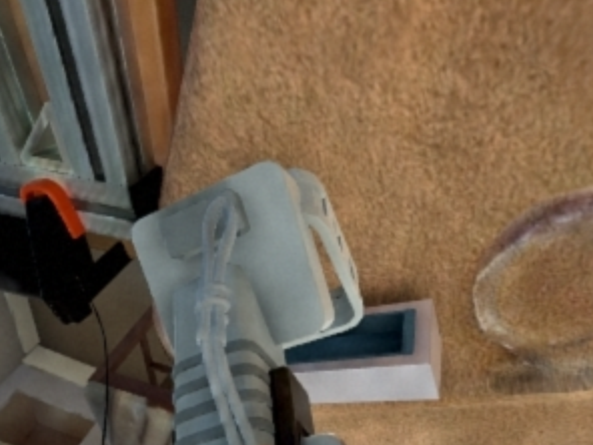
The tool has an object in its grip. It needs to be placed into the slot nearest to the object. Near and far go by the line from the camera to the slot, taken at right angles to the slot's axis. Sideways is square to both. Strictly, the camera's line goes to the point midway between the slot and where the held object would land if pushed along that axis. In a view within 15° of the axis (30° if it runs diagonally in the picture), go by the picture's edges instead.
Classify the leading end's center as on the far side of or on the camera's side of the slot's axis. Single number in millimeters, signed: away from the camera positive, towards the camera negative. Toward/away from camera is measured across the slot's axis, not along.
-1
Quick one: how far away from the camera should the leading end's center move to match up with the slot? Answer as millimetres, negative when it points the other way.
1
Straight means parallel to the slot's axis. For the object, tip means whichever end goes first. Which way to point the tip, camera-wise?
Toward the camera.
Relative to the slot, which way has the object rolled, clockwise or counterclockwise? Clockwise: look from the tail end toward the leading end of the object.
Counterclockwise
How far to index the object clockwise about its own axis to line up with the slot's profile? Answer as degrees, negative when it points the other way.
13
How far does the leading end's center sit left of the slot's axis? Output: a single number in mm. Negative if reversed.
15
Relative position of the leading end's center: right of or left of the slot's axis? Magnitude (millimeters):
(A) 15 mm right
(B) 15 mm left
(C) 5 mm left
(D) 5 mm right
B
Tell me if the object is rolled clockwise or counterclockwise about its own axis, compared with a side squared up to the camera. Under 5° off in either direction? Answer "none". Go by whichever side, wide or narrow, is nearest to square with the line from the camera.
Clockwise
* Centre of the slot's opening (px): x=335, y=339
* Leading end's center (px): x=296, y=325
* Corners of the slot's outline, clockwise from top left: x=279, y=328, x=404, y=312, x=401, y=352, x=271, y=363
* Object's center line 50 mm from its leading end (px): x=252, y=263
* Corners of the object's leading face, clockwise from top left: x=245, y=323, x=348, y=289, x=355, y=328, x=246, y=361
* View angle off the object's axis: 41°
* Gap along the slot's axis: 26 mm
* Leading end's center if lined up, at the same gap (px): x=319, y=310
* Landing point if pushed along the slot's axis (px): x=313, y=353
